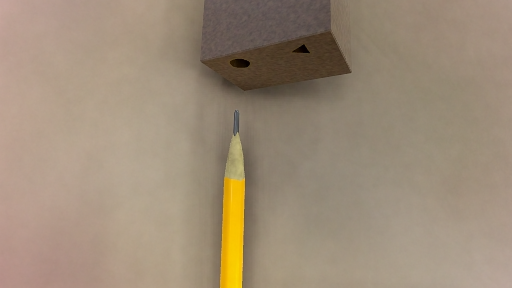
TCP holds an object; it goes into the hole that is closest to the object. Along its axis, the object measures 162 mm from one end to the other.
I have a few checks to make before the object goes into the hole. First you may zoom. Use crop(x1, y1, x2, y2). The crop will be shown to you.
crop(150, 0, 340, 190)
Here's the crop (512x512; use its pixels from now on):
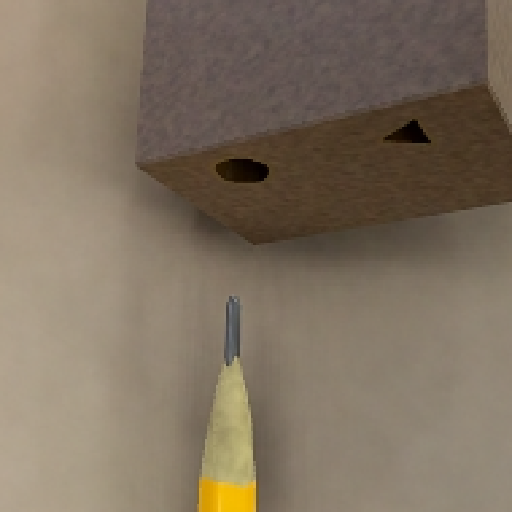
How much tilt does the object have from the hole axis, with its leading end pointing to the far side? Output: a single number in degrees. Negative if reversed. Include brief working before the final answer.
If it were straight, the object would be seen about 73° from end-on
It's seen about 73° from end-on
Its back end leans 73 - 73 = 0°
Answer: 0
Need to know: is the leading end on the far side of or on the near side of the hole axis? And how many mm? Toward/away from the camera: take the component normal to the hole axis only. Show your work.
Leading end at [234, 296], hole at [242, 171]
Gap along the axis ≈ 15.1 mm
Pushed straight in, it lands at [238, 195]
Its miss has a component of 24.2 px to the far side
Scale that way ≈ 3.14 px/mm
Offset = 24.2 / 3.14 = 7.7 mm
Answer: far side, 7.7 mm
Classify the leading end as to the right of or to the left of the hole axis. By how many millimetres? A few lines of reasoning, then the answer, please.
Leading end at [234, 296], hole at [242, 171]
Gap along the axis ≈ 15.1 mm
Pushed straight in, it lands at [238, 195]
Its miss has a component of 2.6 px left
Scale that way ≈ 7.23 px/mm
Offset = 2.6 / 7.23 = 0.4 mm
Answer: left, 0.4 mm
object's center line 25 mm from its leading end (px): [228, 475]
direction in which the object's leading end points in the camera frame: [0.02, -0.98, 0.18]
